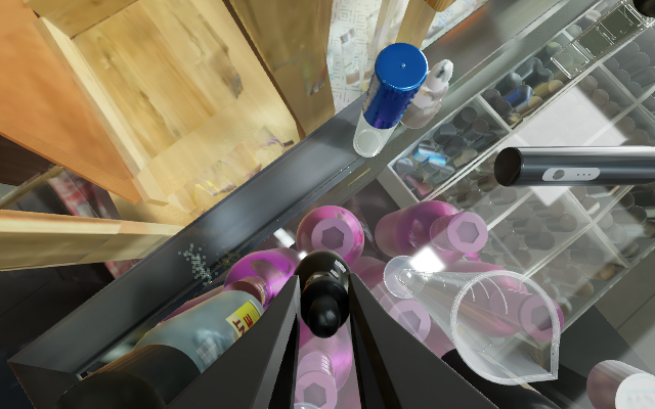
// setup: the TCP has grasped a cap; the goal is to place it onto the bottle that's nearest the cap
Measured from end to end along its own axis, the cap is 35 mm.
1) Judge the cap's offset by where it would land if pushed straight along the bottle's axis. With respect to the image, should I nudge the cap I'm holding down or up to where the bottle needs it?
up
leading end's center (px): (324, 299)
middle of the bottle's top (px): (321, 291)
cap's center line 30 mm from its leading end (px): (324, 320)
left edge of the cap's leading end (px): (301, 299)
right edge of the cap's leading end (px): (348, 299)
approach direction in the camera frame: [-0.01, 0.13, 0.99]
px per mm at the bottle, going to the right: 2.1
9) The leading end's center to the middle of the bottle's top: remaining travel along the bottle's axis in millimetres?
Unclear when looking along the axis: roughly 0 to 5 mm. A side view would help.
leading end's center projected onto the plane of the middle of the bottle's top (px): (324, 298)
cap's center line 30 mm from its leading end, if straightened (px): (324, 320)
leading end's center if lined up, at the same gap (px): (321, 292)
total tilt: 0°
